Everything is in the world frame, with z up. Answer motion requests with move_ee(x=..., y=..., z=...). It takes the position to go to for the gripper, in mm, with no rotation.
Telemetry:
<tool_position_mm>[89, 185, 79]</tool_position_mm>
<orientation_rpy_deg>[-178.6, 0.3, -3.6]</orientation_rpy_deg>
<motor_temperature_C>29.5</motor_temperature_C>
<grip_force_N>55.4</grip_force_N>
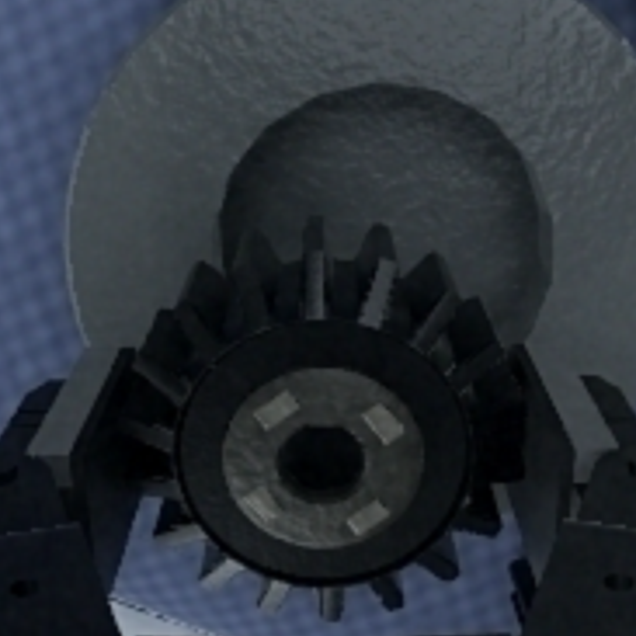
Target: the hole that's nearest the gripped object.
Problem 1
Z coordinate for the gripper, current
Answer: 79
